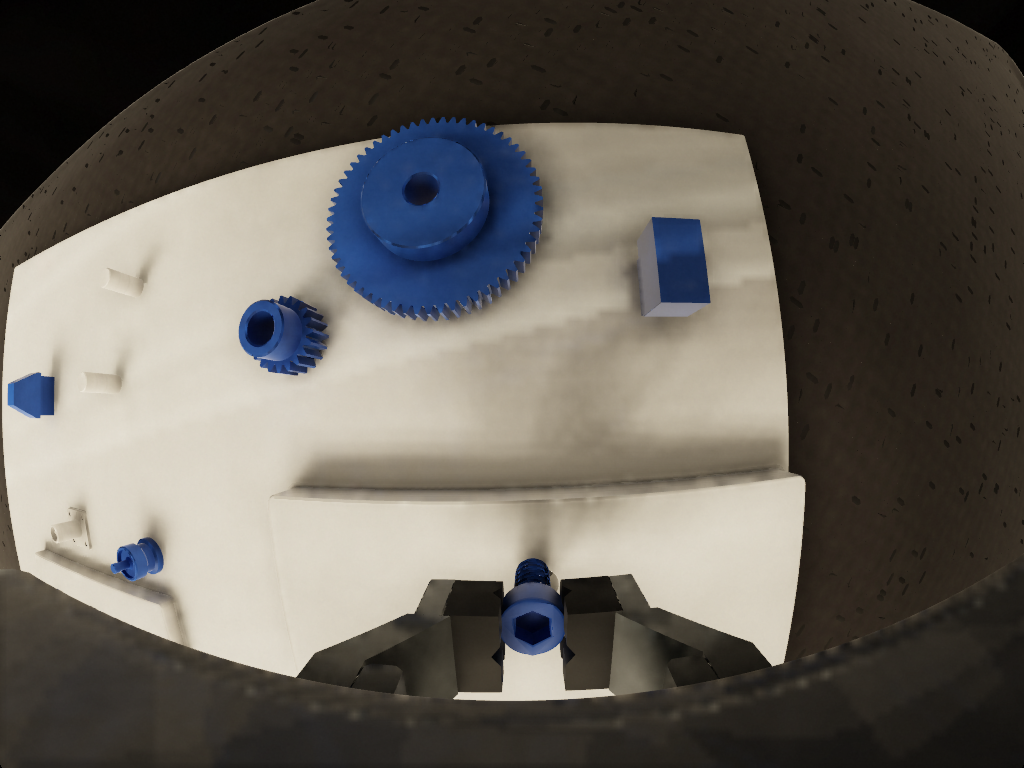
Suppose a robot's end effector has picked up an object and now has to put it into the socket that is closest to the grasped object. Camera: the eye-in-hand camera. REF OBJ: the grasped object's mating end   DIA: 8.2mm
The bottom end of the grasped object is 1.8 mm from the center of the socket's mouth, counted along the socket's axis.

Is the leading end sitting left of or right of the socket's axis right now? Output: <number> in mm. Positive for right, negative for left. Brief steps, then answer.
Leading end at (532, 572), socket at (540, 584)
Gap along the axis ≈ 1.8 mm
Pushed straight in, it lands at (532, 570)
Its miss has a component of 7.7 px left
Scale that way ≈ 4.0 px/mm
Offset = 7.7 / 4.0 = 1.9 mm
Final answer: -1.9
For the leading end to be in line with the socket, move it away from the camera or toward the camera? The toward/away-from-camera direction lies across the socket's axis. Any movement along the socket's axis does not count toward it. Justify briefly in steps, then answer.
Leading end at (532, 572), socket at (540, 584)
Gap along the axis ≈ 1.8 mm
Pushed straight in, it lands at (532, 570)
Its miss has a component of 15.2 px toward the camera
Scale that way ≈ 3.59 px/mm
Offset = 15.2 / 3.59 = 4.2 mm
Final answer: Away
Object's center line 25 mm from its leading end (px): (532, 619)
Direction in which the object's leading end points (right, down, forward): [0.04, 0.04, 1.00]
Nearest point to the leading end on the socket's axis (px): (540, 587)
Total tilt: 1°
